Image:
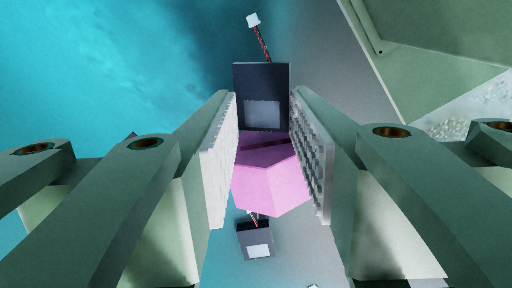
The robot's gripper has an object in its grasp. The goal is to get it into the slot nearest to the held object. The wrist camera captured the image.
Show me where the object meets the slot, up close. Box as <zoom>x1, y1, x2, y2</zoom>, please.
<zoom>180, 0, 410, 230</zoom>
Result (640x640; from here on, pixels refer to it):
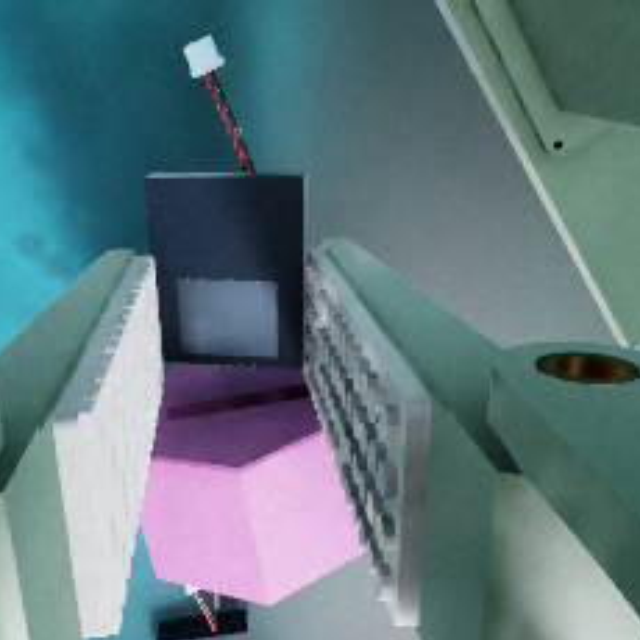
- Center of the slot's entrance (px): (237, 402)
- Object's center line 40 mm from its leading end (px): (222, 106)
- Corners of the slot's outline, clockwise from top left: (166, 407), (309, 382), (313, 396), (164, 422)
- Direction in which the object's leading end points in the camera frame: [0.05, 0.90, 0.43]
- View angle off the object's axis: 68 deg
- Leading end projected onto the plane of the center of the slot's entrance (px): (240, 401)
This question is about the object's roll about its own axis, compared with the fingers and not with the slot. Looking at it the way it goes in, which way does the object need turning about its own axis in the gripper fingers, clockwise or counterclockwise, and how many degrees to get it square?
15° counterclockwise
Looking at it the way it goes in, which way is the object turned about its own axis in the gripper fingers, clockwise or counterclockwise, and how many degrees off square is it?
15° clockwise
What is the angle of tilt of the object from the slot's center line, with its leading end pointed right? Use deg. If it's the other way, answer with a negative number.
-9
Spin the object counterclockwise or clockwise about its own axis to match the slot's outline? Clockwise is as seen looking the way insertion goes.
Counterclockwise
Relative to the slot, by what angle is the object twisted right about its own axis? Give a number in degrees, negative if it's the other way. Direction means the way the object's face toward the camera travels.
-14
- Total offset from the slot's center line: 0.6 mm
